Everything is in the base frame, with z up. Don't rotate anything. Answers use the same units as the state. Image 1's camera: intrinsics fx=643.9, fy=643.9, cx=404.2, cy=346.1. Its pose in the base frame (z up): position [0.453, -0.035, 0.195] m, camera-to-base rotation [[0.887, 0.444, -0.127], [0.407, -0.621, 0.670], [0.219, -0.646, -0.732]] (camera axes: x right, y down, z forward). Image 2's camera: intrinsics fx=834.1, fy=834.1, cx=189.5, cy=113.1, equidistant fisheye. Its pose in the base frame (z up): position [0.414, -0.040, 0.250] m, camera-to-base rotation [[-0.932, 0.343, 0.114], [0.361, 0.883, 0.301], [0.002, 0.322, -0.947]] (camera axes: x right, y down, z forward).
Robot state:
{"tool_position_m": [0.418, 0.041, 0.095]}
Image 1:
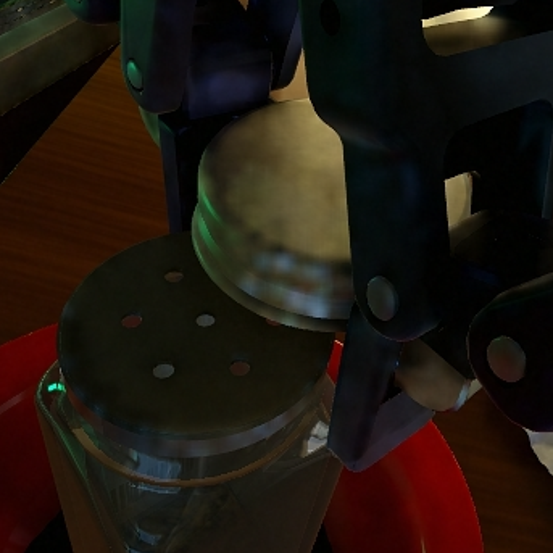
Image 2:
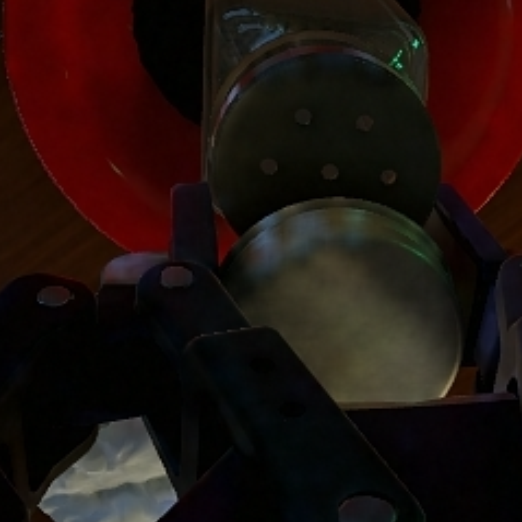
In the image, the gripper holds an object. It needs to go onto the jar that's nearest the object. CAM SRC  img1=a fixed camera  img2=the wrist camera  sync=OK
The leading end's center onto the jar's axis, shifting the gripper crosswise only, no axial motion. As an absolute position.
[0.411, 0.017, 0.095]
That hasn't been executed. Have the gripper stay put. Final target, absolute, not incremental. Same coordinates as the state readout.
[0.418, 0.041, 0.095]
